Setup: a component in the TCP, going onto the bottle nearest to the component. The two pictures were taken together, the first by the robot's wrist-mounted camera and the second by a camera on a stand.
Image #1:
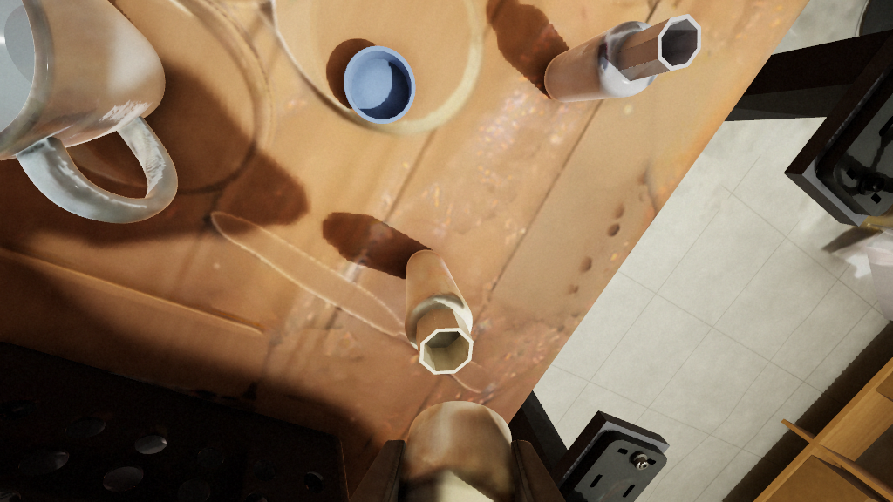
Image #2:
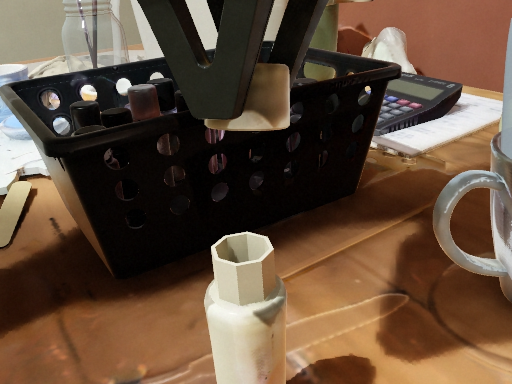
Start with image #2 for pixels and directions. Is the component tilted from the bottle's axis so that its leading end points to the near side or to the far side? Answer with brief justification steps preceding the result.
If it were straight, the component would be seen about 72° from end-on
It's seen about 86° from end-on
Its back end leans 86 - 72 = 14° to the far side, so its leading end points to the near side
So: Near side
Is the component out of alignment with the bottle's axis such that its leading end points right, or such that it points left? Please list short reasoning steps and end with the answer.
Leading end at [247, 127]
10 mm back along its center line: [247, 96]
If it were straight, that would be at [245, 97]
The difference has a component of 2.4 px right
At about 3.19 px/mm, that's 2.4 / 3.19 = 0.8 mm
Its back end leans asin(0.8 / 10) = 5° that way, so its leading end points left
So: Left
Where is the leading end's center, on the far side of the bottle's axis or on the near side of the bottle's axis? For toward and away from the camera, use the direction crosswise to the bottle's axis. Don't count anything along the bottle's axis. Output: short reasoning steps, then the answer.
Image #2: leading end at [247, 127], bottle at [242, 247]
Image #1: leading end at [459, 436], bottle at [446, 351]
Let g be the gap along the axis, d the offset away from image #2's camera, and s the offset to the right in image #2
s ≈ 4.9 mm
In image #2 it looks 37.8 mm out along the axis: 0.85 g + 0.53 d - 0.01 s = 37.8
In image #1 it looks -2.8 mm across the axis (right is positive): -0.96 d - 0.28 s = -2.8
Solving: g = 43.6 mm, d = 1.5 mm
So: Far side
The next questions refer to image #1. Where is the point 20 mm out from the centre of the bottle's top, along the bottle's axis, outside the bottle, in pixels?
[456, 385]
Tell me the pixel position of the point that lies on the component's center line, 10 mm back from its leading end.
[457, 471]
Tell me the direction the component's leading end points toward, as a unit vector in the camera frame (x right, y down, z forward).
[0.08, -0.37, 0.93]
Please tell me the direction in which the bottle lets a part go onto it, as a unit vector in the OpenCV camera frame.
[-0.17, -0.32, 0.93]
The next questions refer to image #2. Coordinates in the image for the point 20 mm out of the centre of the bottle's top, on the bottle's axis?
[238, 197]
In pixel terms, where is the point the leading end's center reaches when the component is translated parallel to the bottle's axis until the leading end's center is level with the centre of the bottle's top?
[255, 244]
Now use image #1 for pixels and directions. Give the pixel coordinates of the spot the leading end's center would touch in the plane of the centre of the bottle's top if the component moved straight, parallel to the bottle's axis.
[437, 344]
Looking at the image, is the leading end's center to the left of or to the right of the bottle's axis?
Left
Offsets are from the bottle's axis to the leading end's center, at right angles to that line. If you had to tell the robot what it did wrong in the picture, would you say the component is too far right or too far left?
I'd say it's too far left.
